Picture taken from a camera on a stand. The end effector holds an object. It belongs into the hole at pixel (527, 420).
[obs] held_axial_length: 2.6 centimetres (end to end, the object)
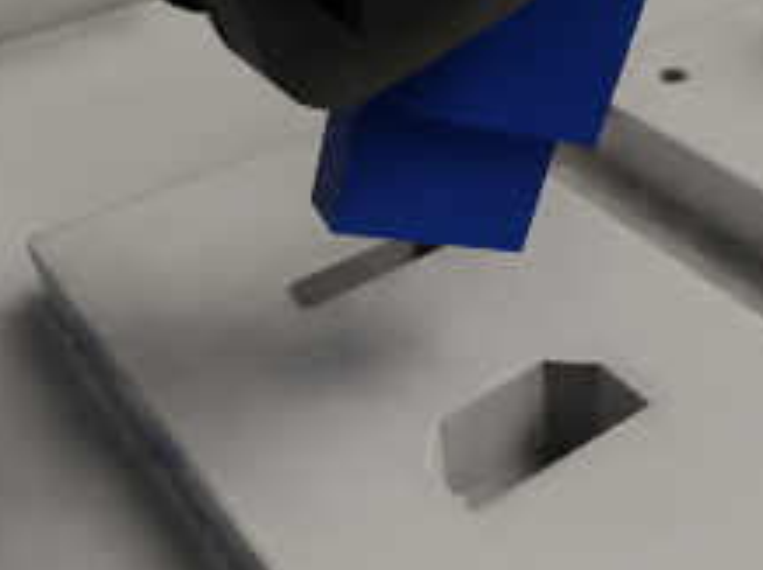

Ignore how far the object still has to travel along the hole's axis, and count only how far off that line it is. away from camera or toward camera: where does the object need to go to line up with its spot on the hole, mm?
toward camera, 10.3 mm
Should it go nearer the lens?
Yes
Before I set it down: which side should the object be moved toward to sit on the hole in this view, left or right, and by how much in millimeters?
Right, 7.9 millimeters
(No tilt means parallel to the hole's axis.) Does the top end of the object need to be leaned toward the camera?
Yes
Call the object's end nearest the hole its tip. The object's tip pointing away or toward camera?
toward
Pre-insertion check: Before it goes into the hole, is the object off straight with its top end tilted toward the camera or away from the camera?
Its top end is tilted 14° away from the camera.
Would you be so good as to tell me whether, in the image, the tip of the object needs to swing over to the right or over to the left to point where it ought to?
It needs to swing 20° over to the right.
